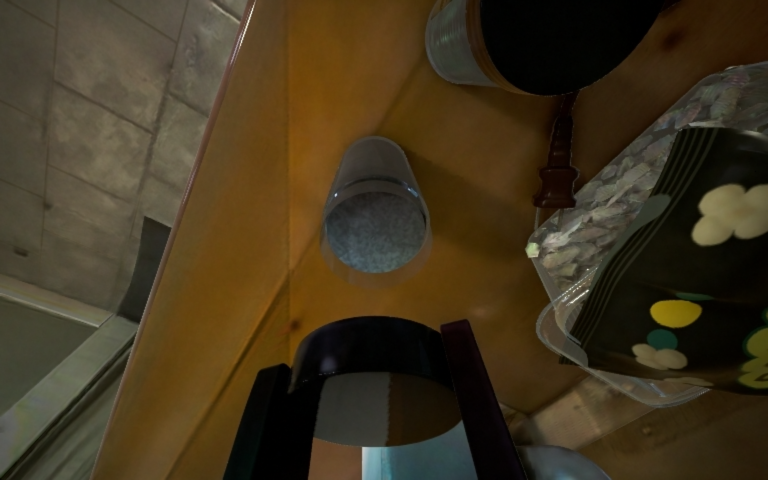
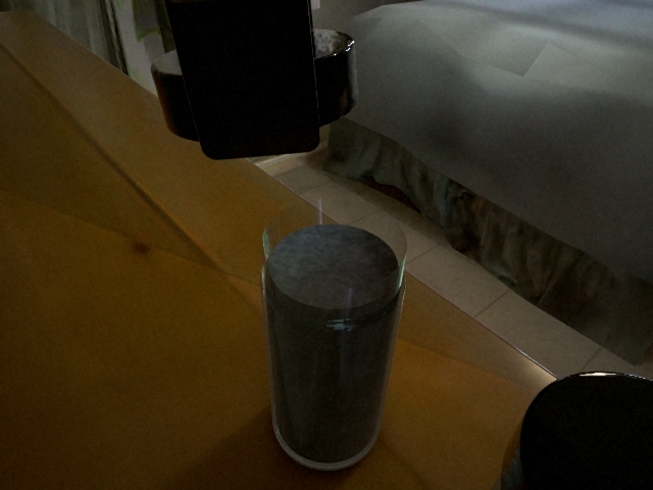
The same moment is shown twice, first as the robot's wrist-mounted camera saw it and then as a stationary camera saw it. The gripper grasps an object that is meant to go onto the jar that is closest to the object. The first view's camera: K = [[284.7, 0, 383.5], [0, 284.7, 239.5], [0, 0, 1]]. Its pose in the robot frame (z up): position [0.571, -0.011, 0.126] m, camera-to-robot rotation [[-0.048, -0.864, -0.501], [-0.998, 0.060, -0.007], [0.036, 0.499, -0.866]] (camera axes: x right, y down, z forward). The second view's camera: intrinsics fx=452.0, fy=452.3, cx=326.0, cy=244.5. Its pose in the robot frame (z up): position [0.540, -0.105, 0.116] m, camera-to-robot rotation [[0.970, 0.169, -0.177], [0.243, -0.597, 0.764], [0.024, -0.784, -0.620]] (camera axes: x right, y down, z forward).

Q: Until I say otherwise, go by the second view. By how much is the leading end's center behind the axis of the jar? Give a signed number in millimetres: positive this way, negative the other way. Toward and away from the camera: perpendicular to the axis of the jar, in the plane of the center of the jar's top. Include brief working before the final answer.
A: The second view: leading end at (263, 107), jar at (333, 261)
The first view: leading end at (375, 365), jar at (376, 233)
Let g be the gap along the axis, d the offset away from the second view's camera, and s the offset to the right in the second view
s ≈ -17.5 mm
In the second view it looks 35.6 mm out along the axis: 0.76 g + 0.65 d + 0.06 s = 35.6
In the first view it looks -1.1 mm across the axis (right is positive): -0.94 d - 0.33 s = -1.1
Solving: g = 42.0 mm, d = 7.3 mm
Final answer: +7.3

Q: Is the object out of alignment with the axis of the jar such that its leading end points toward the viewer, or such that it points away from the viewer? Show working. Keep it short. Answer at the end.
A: If it were straight, the object would be seen about 69° from end-on
It's seen about 73° from end-on
Its tail end leans 73 - 69 = 4° away from the viewer, so its leading end points toward the viewer
Final answer: Toward

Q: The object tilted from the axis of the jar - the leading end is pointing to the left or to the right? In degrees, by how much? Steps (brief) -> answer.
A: Leading end at (263, 107)
10 mm back along its center line: (255, 62)
If it were straight, that would be at (260, 63)
The difference has a component of 5.2 px to the left
At about 4.53 px/mm, that's 5.2 / 4.53 = 1.1 mm
Its tail end leans asin(1.1 / 10) = 6° that way, so its leading end points to the right
Final answer: 6° right

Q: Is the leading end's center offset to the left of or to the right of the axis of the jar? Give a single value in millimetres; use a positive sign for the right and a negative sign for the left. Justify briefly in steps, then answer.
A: Leading end at (263, 107), jar at (333, 261)
Gap along the axis ≈ 41.9 mm
Pushed straight on, it lands at (272, 246)
Its miss has a component of 60.9 px to the left
Scale that way ≈ 3.48 px/mm
Offset = 60.9 / 3.48 = 17.5 mm
Final answer: -17.5
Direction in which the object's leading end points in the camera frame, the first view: [-0.01, -0.61, 0.79]
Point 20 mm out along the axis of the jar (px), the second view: (336, 202)
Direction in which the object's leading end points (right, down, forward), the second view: [0.09, 0.82, 0.56]
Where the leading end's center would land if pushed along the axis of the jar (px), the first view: (374, 274)

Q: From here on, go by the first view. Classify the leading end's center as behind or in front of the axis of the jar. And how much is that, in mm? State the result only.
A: 18.9 mm behind

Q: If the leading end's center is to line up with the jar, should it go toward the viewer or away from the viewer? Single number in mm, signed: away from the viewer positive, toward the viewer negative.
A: -18.9

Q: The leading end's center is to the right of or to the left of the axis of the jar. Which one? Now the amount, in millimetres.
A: 0.9 mm left

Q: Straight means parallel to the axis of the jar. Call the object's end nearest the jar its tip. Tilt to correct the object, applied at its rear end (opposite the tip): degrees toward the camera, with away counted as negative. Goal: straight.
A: 8°
